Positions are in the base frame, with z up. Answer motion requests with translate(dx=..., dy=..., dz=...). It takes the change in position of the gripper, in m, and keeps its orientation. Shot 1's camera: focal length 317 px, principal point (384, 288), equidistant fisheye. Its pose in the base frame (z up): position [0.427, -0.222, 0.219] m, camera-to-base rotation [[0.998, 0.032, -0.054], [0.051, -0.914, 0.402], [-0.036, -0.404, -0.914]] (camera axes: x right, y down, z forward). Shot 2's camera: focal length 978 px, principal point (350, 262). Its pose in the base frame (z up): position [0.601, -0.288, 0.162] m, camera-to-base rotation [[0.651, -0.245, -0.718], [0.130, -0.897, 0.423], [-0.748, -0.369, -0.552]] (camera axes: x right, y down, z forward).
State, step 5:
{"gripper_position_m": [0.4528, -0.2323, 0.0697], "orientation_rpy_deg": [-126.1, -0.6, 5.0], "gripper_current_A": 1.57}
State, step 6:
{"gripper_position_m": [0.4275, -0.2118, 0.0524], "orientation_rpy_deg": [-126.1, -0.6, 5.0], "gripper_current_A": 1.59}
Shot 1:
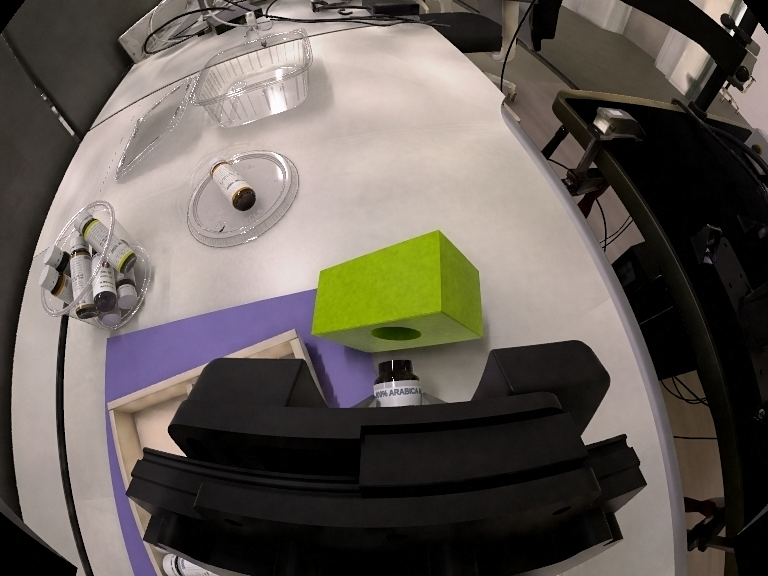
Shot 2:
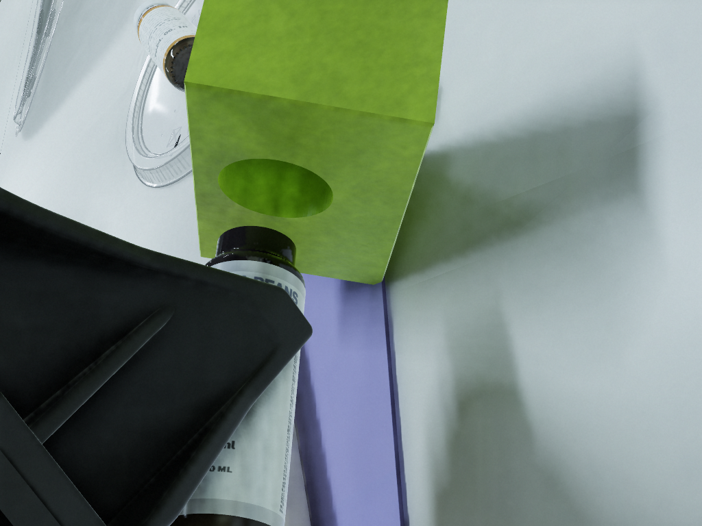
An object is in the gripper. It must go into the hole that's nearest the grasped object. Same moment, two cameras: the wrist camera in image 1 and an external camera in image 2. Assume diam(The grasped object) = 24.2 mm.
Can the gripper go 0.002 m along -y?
translate(dx=0.0000, dy=-0.0020, dz=0.0000)
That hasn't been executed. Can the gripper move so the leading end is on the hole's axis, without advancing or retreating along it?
translate(dx=-0.0002, dy=0.0000, dz=-0.0022)
